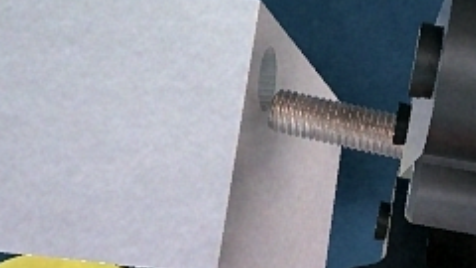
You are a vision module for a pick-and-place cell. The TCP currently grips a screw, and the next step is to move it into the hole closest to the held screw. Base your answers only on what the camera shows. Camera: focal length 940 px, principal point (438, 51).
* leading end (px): (272, 109)
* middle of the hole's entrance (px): (267, 78)
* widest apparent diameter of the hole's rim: 66 px
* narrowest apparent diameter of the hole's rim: 18 px
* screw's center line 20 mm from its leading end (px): (383, 133)
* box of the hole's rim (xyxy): [258, 46, 276, 111]
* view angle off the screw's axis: 79.6°
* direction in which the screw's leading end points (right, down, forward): [-0.98, -0.21, 0.02]
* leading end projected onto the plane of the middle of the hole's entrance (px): (256, 107)
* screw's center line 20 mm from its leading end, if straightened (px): (385, 119)
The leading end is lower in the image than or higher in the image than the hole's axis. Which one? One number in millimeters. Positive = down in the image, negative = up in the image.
5.3
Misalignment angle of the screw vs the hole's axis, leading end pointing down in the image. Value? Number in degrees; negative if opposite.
-7.1
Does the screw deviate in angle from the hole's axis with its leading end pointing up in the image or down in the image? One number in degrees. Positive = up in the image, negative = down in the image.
7.1
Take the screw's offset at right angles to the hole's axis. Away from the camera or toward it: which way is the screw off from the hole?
toward
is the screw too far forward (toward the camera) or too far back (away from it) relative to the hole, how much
too far forward, 5.6 mm
